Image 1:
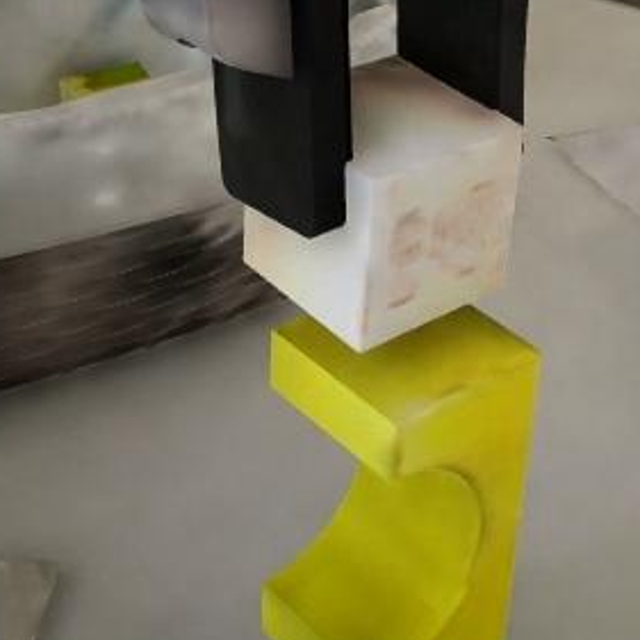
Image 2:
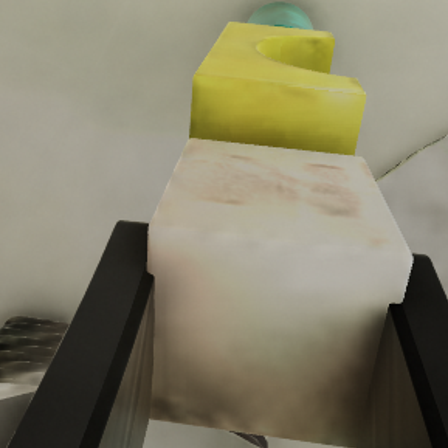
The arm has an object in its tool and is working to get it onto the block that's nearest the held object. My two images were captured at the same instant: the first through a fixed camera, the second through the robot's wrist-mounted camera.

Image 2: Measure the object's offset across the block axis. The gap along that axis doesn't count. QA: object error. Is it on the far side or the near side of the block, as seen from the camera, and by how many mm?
Far side, 8 mm

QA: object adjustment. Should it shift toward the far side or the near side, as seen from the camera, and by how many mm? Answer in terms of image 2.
Near side, 8 mm

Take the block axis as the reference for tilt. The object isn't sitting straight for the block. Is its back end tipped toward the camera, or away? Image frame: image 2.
Toward
